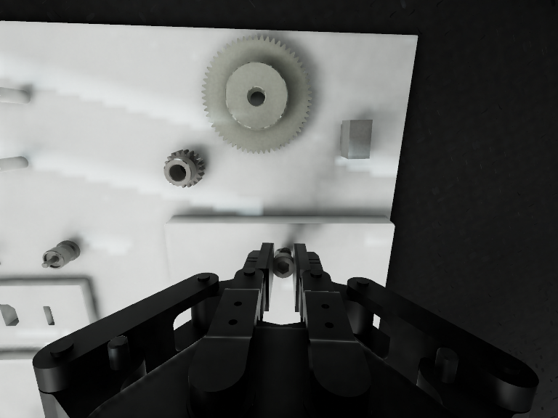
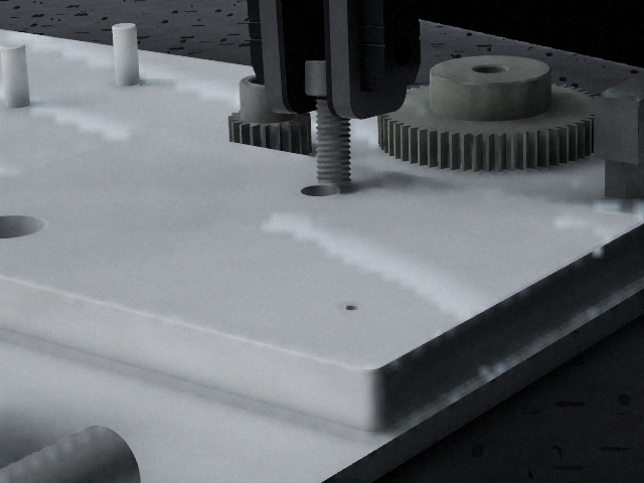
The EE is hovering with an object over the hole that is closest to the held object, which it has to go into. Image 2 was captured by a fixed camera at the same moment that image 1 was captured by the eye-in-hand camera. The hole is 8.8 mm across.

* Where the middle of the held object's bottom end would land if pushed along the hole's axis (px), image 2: (333, 189)
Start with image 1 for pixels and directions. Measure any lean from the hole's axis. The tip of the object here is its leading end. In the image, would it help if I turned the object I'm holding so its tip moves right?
No
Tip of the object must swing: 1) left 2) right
1
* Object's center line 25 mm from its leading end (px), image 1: (283, 265)
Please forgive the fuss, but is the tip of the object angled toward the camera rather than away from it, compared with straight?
No
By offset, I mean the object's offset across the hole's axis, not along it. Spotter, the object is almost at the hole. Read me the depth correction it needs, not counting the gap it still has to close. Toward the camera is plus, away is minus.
-2 mm
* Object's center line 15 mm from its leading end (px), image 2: (333, 117)
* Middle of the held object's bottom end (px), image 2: (333, 181)
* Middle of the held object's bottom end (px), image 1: (285, 253)
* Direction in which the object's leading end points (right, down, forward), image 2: [0.01, 1.00, 0.10]
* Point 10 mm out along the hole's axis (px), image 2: (319, 149)
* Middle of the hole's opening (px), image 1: (281, 254)
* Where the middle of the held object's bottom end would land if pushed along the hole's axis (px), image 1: (285, 252)
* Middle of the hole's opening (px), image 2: (320, 190)
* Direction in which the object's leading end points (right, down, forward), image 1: [0.07, -0.11, 0.99]
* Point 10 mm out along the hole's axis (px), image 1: (282, 261)
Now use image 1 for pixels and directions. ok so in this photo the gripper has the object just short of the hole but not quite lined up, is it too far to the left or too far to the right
too far to the right
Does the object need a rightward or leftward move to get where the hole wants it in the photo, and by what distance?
Leftward, 3 mm
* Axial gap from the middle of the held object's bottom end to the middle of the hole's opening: 2 mm
